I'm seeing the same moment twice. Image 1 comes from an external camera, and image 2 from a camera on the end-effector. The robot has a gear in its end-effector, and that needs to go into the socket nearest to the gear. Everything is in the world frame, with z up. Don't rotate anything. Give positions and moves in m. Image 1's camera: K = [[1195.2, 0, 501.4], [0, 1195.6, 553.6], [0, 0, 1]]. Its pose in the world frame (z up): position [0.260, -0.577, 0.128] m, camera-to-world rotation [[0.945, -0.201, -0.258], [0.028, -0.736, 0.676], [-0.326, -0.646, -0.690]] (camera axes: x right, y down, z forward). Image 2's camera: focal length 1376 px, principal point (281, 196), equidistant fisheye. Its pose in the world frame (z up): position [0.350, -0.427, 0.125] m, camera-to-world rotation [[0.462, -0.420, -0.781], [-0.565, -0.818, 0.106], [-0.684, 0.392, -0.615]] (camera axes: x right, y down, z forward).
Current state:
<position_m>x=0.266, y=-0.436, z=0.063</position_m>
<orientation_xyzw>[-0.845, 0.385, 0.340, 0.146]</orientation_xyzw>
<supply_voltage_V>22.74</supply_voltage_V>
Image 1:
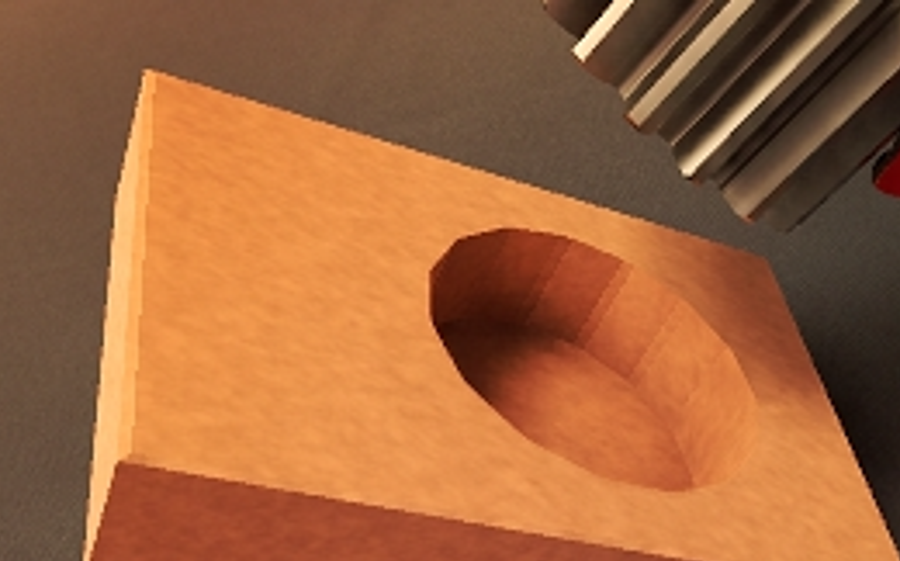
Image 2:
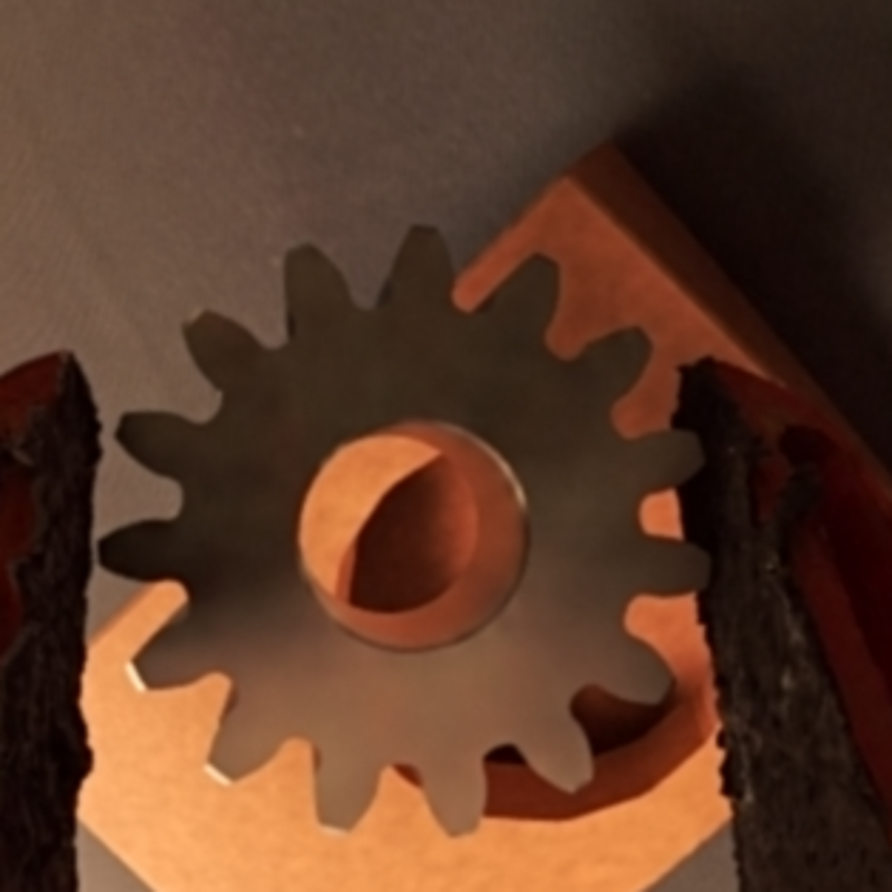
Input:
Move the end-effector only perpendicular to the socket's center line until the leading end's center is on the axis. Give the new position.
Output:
x=0.267, y=-0.457, z=0.062
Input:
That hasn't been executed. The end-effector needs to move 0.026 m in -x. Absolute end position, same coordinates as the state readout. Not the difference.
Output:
x=0.240, y=-0.436, z=0.063
